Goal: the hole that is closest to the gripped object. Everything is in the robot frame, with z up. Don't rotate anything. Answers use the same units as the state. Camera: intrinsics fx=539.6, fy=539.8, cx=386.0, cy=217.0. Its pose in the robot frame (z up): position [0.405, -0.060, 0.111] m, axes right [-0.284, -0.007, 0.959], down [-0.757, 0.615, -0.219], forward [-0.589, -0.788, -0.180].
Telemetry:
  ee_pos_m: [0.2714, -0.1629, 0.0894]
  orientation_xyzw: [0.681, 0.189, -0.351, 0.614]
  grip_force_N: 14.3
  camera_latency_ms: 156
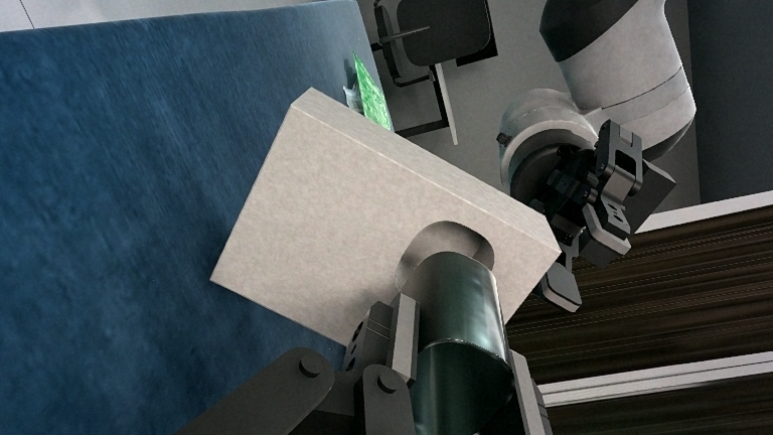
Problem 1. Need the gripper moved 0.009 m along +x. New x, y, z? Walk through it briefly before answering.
Now at [0.2714, -0.1629, 0.0894]
Move by [0.0090, 0.0000, 0.0000]
x: 0.2714 + 0.0090 = 0.2804
y: -0.1629 + 0.0000 = -0.1629
z: 0.0894 + 0.0000 = 0.0894
Answer: [0.2804, -0.1629, 0.0894]
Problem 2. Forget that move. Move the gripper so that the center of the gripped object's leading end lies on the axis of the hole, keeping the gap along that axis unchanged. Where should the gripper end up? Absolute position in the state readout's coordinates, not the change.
[0.2759, -0.1641, 0.0900]
